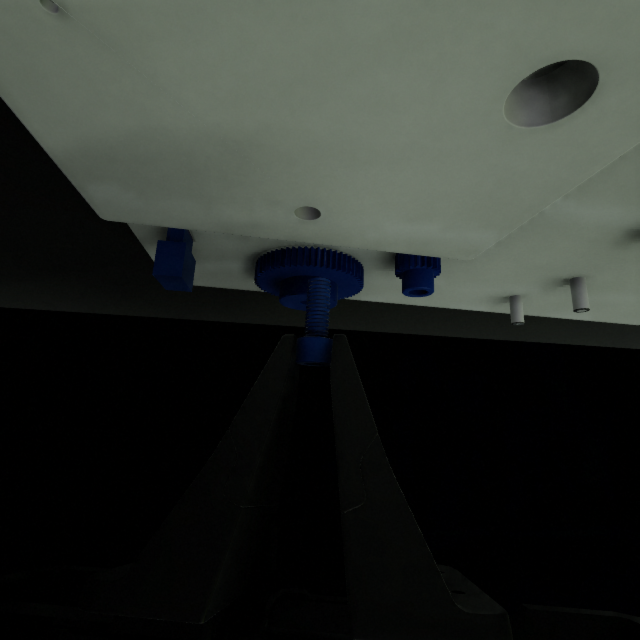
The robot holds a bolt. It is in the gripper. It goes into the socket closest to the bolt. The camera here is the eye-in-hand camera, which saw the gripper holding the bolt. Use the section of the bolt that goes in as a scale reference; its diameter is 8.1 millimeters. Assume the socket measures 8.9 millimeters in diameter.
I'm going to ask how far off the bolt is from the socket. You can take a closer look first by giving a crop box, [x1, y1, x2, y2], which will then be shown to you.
[200, 180, 430, 410]
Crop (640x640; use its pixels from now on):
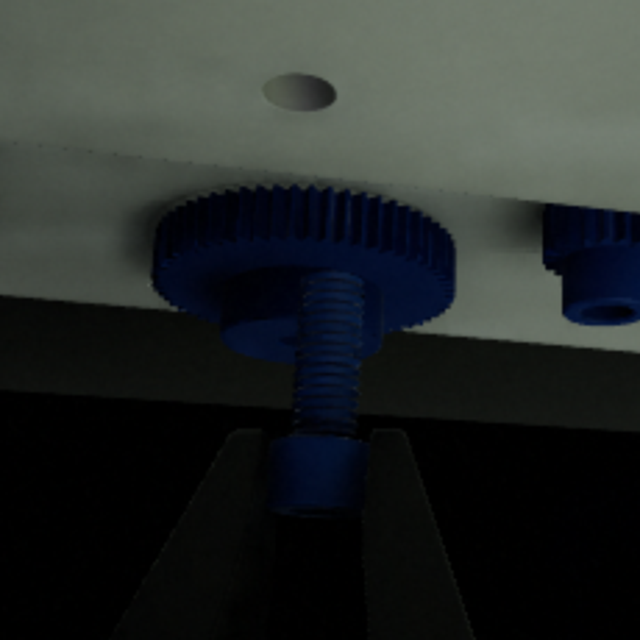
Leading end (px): (332, 282)
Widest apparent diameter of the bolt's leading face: 66 px
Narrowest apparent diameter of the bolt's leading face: 22 px
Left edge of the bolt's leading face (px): (299, 280)
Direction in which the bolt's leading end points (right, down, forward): [0.05, -0.97, 0.23]
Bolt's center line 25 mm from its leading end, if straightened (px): (323, 483)
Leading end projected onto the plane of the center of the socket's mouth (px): (339, 113)
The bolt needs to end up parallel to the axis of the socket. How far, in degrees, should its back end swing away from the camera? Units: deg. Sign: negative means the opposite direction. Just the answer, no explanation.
-1
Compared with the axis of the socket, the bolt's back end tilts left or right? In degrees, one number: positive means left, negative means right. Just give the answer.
1
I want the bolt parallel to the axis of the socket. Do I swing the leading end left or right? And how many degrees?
Left, 1 deg
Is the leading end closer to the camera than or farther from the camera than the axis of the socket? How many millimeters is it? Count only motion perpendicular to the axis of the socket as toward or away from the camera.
Farther, 4.3 mm
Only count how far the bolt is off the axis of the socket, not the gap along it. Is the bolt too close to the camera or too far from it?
Too far
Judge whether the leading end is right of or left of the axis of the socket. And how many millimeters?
Right, 5.3 mm
